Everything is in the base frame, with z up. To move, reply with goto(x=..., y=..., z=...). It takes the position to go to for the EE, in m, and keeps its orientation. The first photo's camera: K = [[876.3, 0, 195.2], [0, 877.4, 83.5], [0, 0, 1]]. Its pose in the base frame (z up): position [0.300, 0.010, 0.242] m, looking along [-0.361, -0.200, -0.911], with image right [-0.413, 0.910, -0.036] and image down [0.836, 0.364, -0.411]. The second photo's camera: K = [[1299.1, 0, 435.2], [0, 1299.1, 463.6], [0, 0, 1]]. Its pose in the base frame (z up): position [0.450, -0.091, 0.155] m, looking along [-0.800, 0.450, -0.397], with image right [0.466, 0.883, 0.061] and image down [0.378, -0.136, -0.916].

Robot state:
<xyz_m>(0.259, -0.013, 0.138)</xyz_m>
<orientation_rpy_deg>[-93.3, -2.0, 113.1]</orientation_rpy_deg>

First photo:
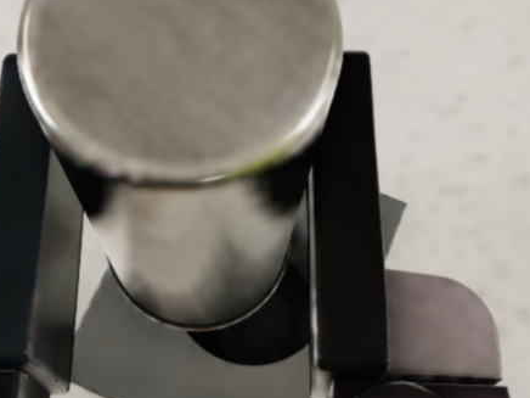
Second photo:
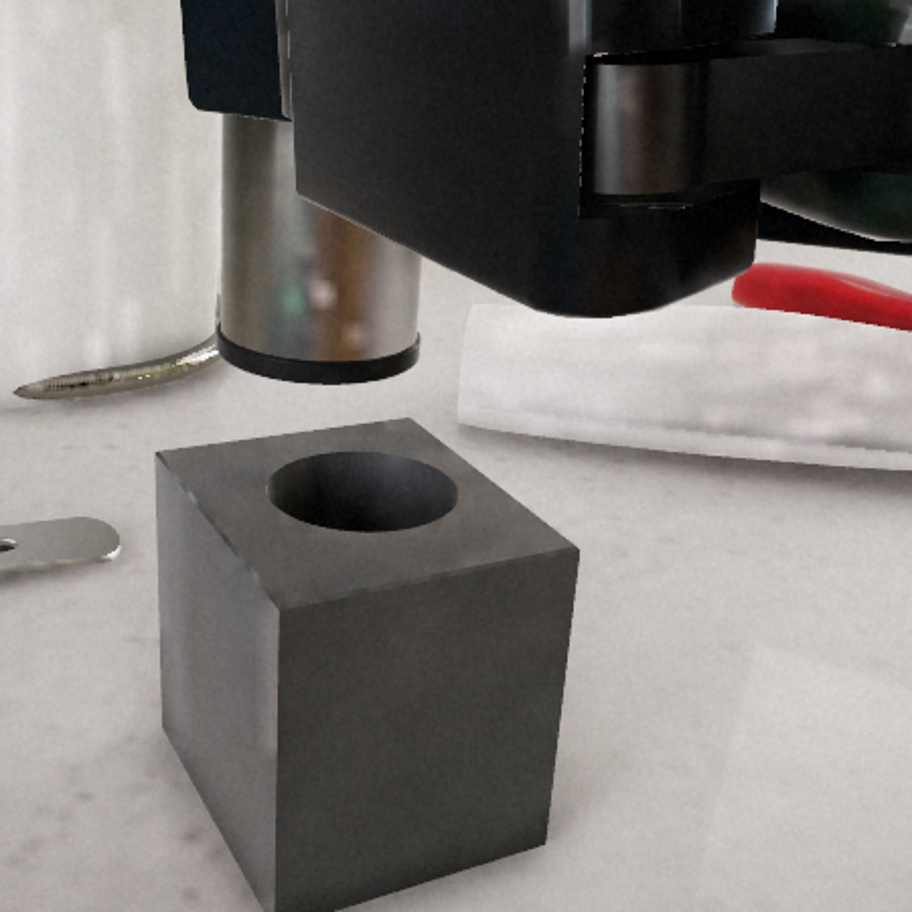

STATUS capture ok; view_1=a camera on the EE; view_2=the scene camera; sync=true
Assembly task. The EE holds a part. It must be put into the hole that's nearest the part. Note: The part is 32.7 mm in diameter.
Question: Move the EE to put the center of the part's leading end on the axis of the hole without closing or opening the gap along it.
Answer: goto(x=0.257, y=-0.003, z=0.138)

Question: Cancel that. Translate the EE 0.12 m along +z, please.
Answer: goto(x=0.259, y=-0.013, z=0.258)
